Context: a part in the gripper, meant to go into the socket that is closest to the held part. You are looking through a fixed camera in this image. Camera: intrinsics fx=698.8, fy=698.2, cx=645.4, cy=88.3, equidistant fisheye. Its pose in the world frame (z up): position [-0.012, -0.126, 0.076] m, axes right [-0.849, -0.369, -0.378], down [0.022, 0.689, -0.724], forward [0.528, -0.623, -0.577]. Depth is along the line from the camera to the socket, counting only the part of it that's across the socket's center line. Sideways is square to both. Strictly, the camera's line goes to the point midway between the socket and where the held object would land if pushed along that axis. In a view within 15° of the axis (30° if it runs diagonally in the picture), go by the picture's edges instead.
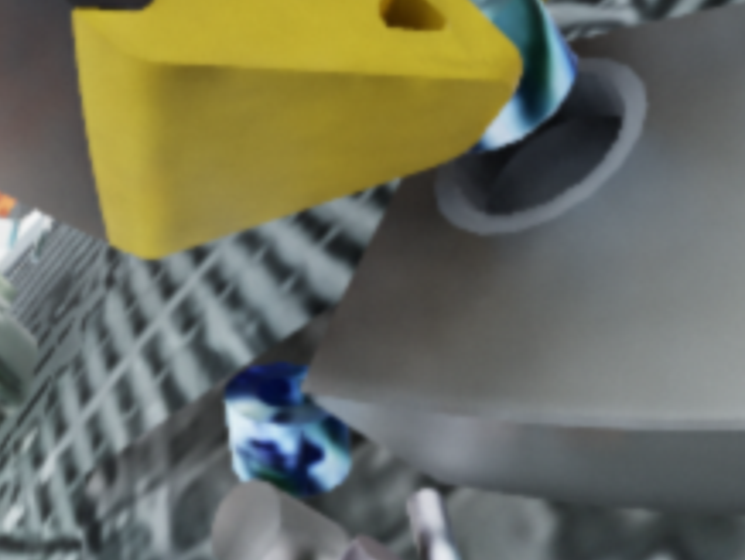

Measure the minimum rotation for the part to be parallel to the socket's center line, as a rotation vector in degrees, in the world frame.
[-2, -4, 0]
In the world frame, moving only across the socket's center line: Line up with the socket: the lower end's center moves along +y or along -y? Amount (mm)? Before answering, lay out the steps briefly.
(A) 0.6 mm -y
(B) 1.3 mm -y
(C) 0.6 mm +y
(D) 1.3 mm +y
Move right ≈ -0.2 mm, along [-0.61, -0.79, 0.00]
Move to the far side ≈ -1.8 mm, along [0.79, -0.61, 0.00]
y: -0.2 × -0.79 + -1.8 × -0.61 = 1.3 mm
So: D
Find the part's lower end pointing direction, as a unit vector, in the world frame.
[-0.06, 0.03, -1.00]
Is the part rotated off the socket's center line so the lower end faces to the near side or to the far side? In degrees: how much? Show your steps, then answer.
If it were straight, the part would be seen about 59° from end-on
It's seen about 63° from end-on
Its upper end leans 63 - 59 = 4° to the far side, so its lower end points to the near side
So: Near side, 4 deg
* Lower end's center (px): (513, 102)
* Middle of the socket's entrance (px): (535, 137)
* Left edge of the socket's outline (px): (455, 193)
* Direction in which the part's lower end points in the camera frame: [0.42, 0.74, 0.52]
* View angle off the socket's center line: 56 deg
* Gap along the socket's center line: 4.7 mm
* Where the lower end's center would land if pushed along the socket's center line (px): (531, 130)
